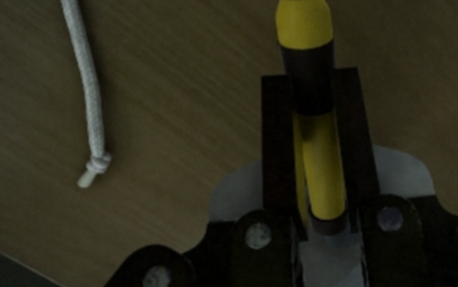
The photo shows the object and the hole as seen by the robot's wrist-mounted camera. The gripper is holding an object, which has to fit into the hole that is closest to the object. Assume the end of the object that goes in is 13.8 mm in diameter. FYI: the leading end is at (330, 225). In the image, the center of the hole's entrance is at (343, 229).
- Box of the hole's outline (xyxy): [323, 211, 364, 248]
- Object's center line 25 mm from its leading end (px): (323, 171)
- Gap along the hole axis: 7.2 mm
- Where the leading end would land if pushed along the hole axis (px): (333, 235)
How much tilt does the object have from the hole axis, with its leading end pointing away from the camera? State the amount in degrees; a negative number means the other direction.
-11
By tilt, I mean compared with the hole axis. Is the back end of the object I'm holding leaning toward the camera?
No.
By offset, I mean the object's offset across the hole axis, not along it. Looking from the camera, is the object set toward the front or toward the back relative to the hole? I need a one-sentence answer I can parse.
It is set toward the front.
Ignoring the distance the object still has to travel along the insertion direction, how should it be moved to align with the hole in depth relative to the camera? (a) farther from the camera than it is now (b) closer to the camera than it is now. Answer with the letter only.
a
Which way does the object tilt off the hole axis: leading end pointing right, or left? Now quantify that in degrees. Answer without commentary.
6° left
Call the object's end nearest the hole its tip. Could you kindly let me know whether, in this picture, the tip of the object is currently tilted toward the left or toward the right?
The tip is tilted toward the left.
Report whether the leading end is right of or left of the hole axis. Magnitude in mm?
4.0 mm left
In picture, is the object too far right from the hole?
No
